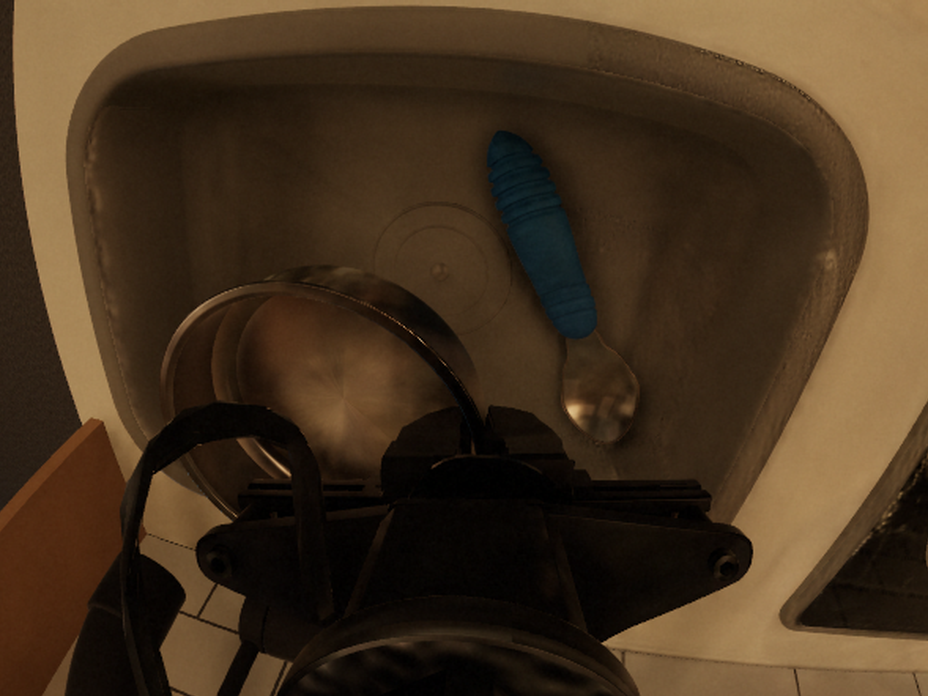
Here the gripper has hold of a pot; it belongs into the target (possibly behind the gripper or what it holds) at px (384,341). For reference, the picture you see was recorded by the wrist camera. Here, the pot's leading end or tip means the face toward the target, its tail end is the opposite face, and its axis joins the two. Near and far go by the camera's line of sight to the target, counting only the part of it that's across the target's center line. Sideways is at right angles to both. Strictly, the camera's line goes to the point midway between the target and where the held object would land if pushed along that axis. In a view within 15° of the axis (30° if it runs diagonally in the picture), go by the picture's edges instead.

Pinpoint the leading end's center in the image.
(344, 396)
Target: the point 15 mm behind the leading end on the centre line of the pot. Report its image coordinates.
(326, 425)
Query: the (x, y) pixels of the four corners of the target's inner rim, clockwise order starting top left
(73, 81), (865, 154), (668, 588), (149, 473)
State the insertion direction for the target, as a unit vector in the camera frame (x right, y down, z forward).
[0.15, -0.61, 0.78]
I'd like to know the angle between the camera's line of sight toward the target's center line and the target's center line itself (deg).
32
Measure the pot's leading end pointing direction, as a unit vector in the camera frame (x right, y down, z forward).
[0.14, -0.62, 0.77]
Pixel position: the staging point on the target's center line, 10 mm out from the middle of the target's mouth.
(372, 357)
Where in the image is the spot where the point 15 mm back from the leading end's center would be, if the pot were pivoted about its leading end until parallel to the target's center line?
(326, 424)
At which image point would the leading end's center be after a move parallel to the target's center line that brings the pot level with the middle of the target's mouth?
(346, 394)
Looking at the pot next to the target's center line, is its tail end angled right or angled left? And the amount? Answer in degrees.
1° right
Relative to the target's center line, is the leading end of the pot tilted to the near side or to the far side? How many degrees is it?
0°
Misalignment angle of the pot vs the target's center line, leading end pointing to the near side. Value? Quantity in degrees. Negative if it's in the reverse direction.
0
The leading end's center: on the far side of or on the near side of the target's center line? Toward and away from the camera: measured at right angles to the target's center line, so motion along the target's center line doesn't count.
Far side
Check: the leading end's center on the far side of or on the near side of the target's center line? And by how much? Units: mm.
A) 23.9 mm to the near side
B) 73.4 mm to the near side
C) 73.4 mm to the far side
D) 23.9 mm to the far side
D
